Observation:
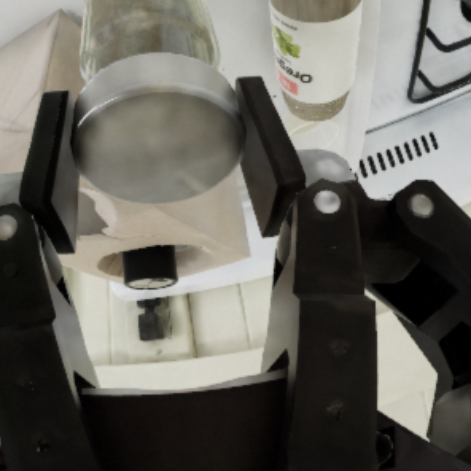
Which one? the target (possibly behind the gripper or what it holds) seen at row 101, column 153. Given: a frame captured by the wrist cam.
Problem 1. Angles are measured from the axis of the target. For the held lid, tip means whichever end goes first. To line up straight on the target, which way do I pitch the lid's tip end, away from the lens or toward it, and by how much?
Toward the lens, 9°

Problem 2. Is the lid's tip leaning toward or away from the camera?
It's leaning away from the camera.

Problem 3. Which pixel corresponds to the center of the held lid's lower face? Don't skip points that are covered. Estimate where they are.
(156, 120)

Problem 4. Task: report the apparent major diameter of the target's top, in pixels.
138 px

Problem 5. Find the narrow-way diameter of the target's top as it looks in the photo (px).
89 px

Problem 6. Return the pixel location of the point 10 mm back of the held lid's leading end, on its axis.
(159, 147)

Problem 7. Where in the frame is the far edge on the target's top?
(157, 140)

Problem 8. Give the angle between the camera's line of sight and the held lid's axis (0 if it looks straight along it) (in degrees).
44°

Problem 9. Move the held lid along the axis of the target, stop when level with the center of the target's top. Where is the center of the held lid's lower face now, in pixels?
(154, 101)
